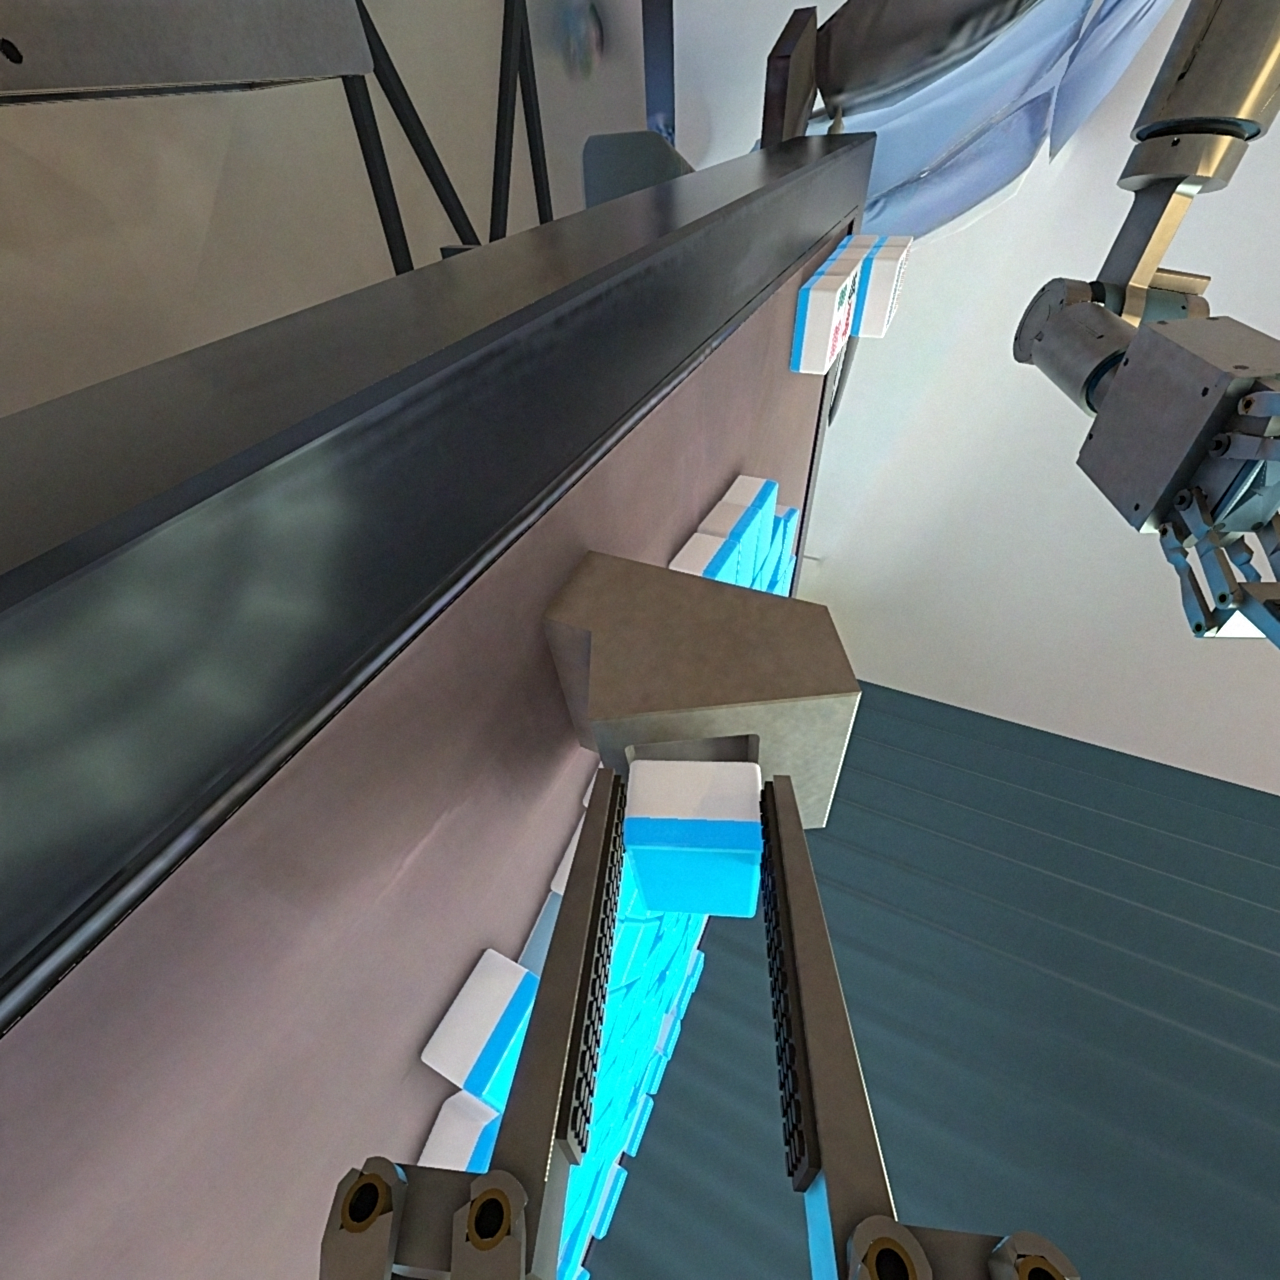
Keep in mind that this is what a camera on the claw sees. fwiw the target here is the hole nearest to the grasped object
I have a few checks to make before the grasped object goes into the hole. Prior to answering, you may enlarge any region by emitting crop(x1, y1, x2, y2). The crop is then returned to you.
crop(550, 680, 810, 940)
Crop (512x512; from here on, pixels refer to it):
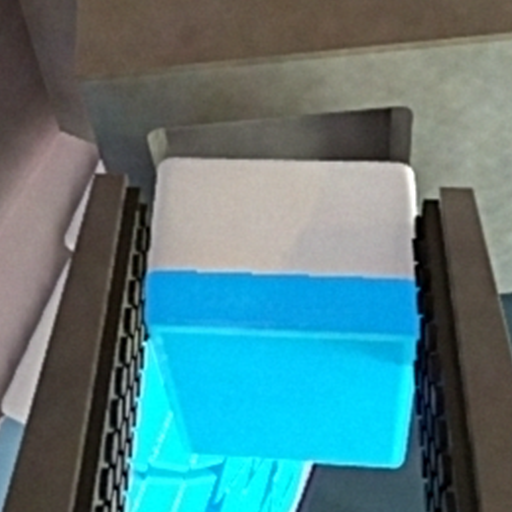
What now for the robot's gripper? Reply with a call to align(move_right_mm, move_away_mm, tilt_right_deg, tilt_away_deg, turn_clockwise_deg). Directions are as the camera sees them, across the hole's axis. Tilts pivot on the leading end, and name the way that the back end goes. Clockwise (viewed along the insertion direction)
align(0.4, -5.7, 7, 1, -1)
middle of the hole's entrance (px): (287, 210)
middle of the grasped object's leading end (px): (288, 244)
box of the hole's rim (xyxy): [145, 104, 413, 294]
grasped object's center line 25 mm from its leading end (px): (285, 404)
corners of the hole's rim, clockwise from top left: (145, 129), (413, 104), (402, 276), (187, 294)
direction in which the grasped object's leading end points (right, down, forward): [0.09, -0.72, 0.69]
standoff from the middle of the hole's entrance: 2.8 mm
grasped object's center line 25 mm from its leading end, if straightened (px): (306, 404)
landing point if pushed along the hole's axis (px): (286, 228)
